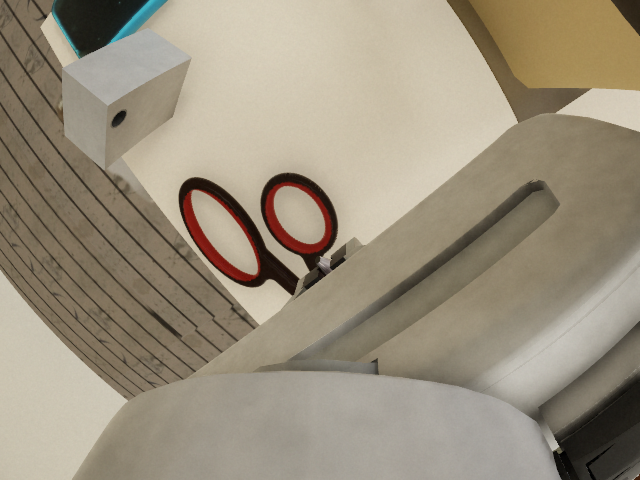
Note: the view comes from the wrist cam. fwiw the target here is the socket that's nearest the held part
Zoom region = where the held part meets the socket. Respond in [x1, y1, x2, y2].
[40, 10, 430, 400]
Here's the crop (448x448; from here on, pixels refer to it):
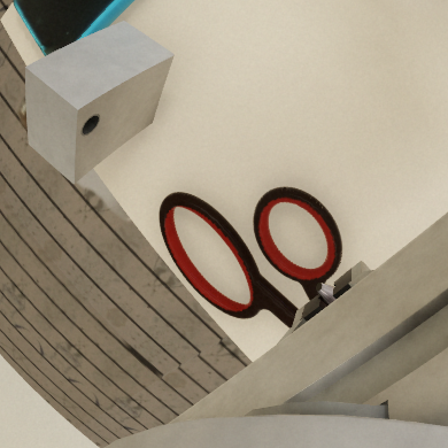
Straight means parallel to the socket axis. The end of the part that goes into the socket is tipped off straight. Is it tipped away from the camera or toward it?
toward
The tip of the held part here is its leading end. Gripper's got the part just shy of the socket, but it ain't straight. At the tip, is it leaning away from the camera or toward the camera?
Toward
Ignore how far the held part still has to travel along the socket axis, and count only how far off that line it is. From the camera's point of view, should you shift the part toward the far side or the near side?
The far side
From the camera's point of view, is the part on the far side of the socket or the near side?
The near side
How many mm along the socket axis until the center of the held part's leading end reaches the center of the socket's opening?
116.0 mm
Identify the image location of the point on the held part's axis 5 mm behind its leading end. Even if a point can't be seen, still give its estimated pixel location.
[326, 291]
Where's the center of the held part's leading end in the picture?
[318, 286]
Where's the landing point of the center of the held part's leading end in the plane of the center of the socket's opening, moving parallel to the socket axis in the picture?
[94, 114]
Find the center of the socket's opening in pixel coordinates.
[90, 124]
